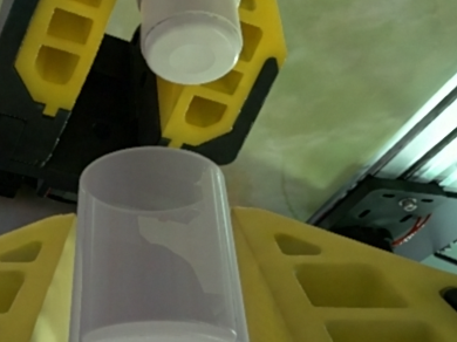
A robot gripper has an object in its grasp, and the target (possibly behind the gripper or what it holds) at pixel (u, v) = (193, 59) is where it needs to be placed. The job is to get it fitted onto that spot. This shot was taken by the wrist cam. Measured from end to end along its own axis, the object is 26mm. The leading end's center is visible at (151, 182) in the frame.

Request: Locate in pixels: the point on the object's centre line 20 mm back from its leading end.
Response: (156, 308)
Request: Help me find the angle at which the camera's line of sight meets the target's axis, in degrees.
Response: 50°
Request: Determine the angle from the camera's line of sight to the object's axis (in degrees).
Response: 64°
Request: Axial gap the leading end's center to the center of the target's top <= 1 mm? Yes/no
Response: No
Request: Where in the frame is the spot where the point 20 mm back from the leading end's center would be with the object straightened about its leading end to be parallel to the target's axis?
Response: (154, 307)
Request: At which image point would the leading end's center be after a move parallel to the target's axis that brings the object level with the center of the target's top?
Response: (148, 56)
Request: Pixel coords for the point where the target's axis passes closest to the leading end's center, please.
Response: (205, 185)
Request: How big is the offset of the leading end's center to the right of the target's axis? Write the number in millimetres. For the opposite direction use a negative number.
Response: -9.6
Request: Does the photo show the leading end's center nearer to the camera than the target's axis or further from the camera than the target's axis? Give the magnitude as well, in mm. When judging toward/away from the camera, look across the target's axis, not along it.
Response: Nearer, 1.7 mm
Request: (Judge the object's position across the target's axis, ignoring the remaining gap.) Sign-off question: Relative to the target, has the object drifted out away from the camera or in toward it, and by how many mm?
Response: In toward the camera, 1.7 mm
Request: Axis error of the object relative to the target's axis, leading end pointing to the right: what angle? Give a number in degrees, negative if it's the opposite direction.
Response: -1
